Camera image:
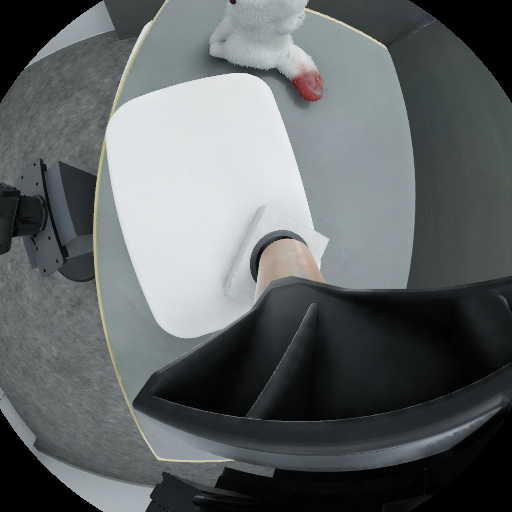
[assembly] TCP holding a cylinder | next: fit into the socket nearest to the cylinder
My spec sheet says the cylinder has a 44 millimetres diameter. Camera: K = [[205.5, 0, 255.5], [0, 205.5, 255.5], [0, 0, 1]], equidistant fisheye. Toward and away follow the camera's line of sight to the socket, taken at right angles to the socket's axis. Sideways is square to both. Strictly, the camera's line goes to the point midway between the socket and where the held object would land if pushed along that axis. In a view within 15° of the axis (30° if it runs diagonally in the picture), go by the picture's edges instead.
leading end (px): (286, 264)
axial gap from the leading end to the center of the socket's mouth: 10.5 mm
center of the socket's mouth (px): (282, 262)
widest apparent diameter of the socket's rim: 54 px
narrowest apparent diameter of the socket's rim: 49 px
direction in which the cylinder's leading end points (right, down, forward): [0.07, -0.38, 0.92]
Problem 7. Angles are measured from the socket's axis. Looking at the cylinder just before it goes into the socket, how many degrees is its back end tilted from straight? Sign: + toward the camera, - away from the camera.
+8°
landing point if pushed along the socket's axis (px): (282, 262)
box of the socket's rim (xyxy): [255, 236, 306, 288]
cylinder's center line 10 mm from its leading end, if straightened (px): (291, 267)
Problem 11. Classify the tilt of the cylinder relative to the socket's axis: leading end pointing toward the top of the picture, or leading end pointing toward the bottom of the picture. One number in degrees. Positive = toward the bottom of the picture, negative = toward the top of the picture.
-20
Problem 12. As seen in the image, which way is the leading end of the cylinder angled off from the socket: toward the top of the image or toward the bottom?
top
